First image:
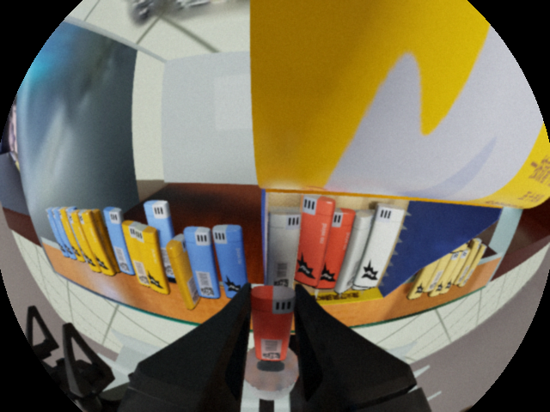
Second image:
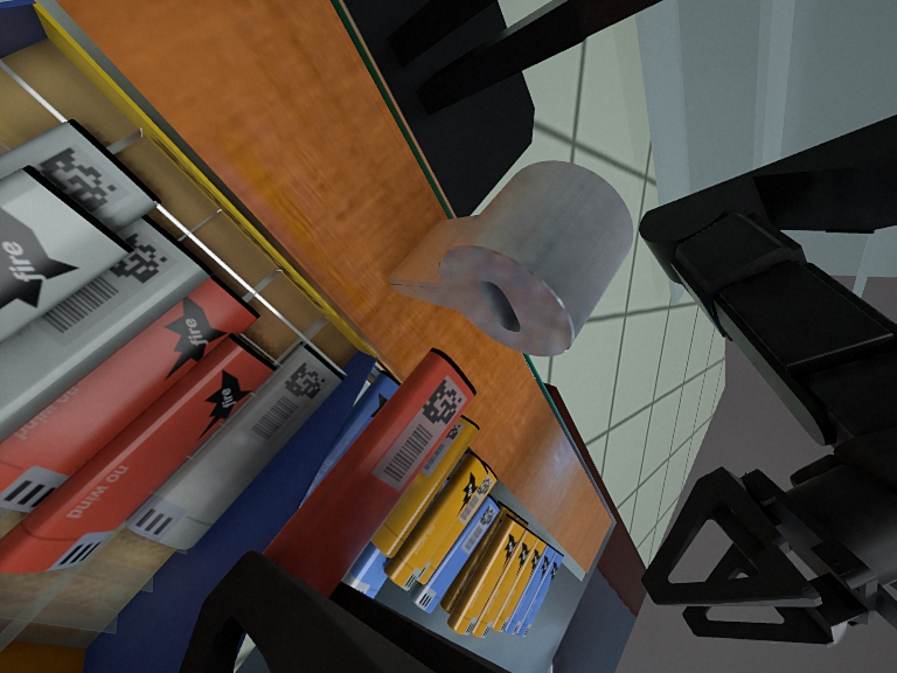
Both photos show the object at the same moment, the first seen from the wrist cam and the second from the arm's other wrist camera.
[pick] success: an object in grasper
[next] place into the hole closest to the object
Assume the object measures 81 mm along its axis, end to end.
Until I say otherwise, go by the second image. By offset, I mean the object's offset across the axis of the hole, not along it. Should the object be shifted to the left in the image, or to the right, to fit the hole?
It should be shifted to the left.
